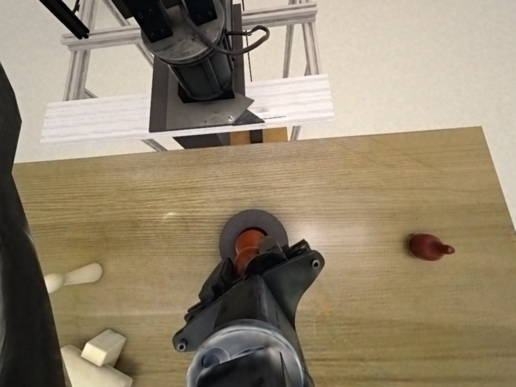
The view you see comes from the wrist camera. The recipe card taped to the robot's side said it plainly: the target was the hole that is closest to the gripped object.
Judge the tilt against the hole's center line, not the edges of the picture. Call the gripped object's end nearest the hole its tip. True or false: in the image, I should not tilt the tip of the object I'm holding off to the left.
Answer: True
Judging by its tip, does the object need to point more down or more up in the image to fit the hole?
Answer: down
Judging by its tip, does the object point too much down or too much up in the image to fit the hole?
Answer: up
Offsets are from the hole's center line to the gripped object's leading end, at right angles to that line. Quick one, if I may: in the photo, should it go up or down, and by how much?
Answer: Up, 1.8 mm
